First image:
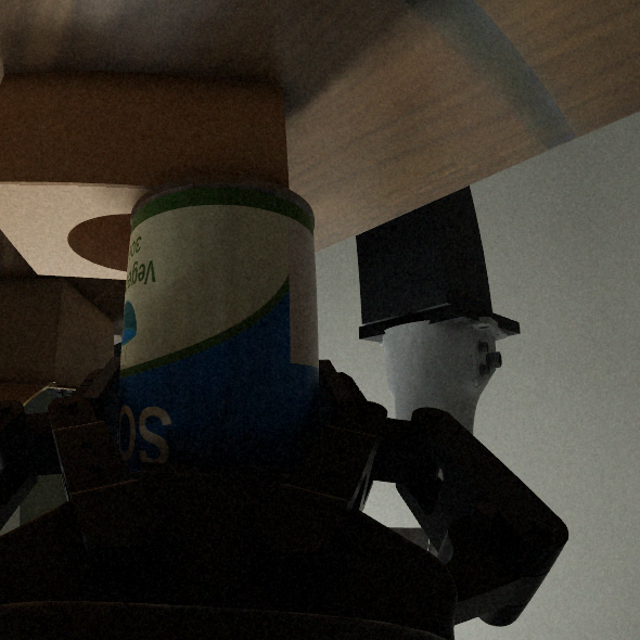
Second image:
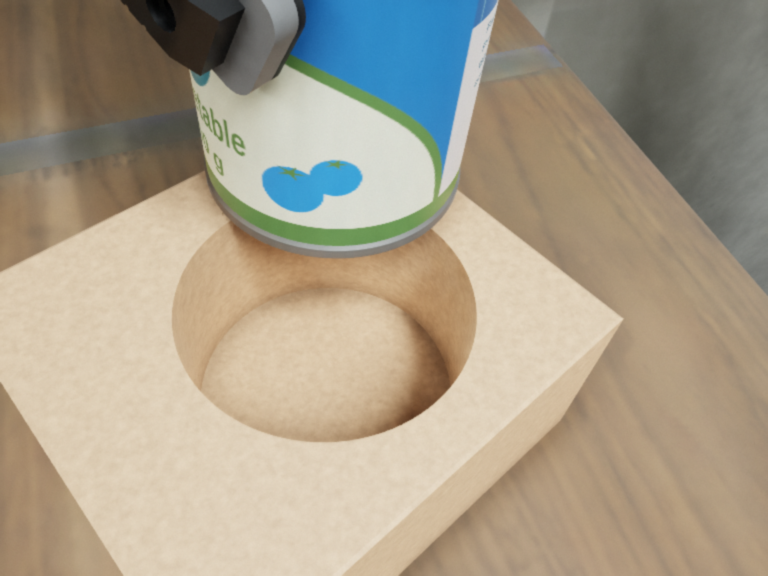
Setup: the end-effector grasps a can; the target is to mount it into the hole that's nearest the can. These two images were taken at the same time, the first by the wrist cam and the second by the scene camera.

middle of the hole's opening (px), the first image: [144, 249]
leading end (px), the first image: [222, 222]
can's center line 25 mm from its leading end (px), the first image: [221, 288]
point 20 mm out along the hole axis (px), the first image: [140, 293]
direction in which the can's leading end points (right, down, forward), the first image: [0.02, -0.97, 0.24]
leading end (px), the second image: [334, 162]
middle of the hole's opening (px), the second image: [327, 301]
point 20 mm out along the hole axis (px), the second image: [326, 242]
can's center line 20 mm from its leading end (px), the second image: [336, 99]
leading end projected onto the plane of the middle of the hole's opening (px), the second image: [334, 164]
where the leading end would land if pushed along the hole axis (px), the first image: [222, 220]

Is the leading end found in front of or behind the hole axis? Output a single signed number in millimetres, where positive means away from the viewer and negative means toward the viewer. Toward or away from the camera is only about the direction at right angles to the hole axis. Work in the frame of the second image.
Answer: 44.6

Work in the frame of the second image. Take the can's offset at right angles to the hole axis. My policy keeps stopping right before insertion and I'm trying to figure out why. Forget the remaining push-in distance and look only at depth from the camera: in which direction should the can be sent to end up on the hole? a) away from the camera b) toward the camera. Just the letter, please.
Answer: b

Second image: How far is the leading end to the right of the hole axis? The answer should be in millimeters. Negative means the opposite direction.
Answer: 1.7

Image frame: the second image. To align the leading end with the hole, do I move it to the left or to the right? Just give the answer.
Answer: left

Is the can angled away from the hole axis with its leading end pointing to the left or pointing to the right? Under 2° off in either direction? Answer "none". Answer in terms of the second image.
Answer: none
